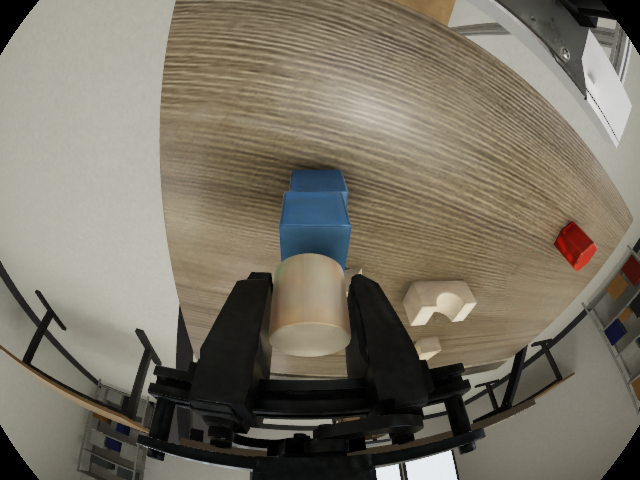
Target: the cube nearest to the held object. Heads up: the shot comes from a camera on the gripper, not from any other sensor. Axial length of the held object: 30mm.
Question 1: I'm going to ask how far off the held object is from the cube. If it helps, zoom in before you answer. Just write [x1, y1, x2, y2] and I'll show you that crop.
[200, 170, 400, 370]
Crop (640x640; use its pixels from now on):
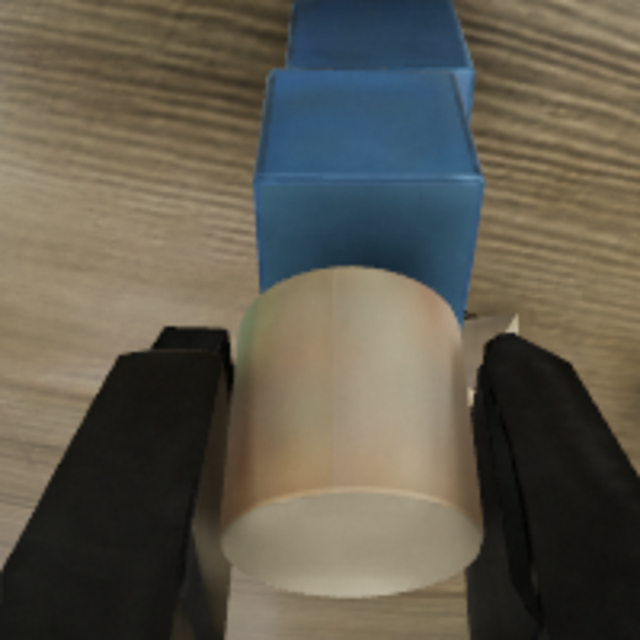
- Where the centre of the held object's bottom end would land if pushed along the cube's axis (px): (347, 293)
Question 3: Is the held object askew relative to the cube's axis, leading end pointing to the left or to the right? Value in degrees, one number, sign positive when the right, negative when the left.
1
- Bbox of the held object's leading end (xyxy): [238, 264, 459, 403]
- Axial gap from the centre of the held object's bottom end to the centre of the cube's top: 0.9 cm
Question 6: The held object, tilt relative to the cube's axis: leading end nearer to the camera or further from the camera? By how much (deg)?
5 deg nearer
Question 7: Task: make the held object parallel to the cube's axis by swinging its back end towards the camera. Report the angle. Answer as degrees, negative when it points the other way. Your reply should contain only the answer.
5
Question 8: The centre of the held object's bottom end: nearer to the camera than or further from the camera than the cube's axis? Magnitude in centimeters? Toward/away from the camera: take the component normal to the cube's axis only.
0.5 cm further
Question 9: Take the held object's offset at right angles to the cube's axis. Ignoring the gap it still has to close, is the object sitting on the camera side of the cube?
No
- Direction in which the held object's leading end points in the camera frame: [-0.04, -0.69, 0.73]
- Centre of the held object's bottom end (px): (349, 341)
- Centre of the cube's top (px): (366, 265)
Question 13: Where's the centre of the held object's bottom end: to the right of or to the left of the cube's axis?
Left
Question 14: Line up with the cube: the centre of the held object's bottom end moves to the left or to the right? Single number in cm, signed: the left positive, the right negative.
-0.3
